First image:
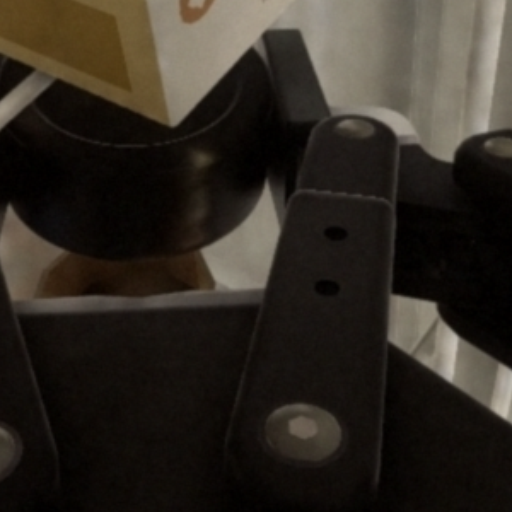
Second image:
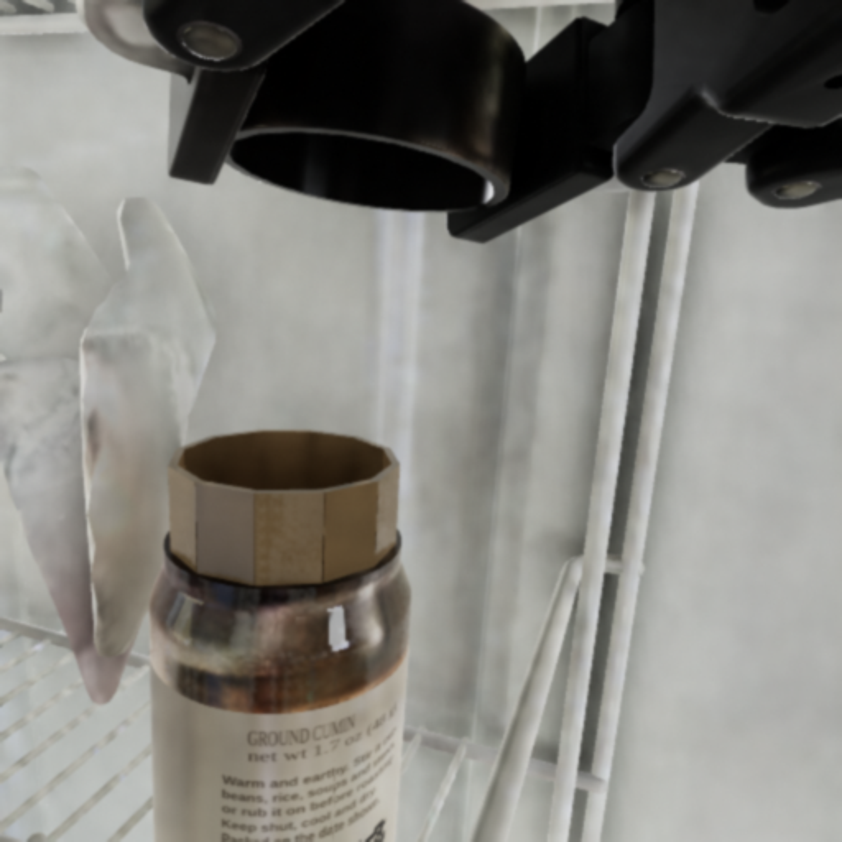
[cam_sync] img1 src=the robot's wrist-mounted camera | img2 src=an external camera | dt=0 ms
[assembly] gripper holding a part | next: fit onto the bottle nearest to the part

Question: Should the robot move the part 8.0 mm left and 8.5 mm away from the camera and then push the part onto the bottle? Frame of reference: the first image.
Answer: Not yet. Tilt the part's top 8 degrees left and 5 degrees towards the camera, pivoting on its leading end. Then make that move, and guide it straight on.
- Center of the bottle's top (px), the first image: (122, 296)
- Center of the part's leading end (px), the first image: (136, 166)
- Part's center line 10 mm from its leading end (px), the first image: (134, 119)
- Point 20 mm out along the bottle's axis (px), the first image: (106, 235)
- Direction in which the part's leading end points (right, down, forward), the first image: [-0.04, 0.81, 0.58]
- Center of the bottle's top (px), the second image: (287, 455)
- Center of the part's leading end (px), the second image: (363, 178)
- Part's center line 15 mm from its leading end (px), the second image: (375, 76)
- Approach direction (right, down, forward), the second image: [-0.06, 0.97, 0.24]
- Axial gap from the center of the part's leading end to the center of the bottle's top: 45.7 mm
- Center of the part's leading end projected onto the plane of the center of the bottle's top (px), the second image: (352, 463)
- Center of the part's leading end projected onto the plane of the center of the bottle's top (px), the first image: (168, 320)
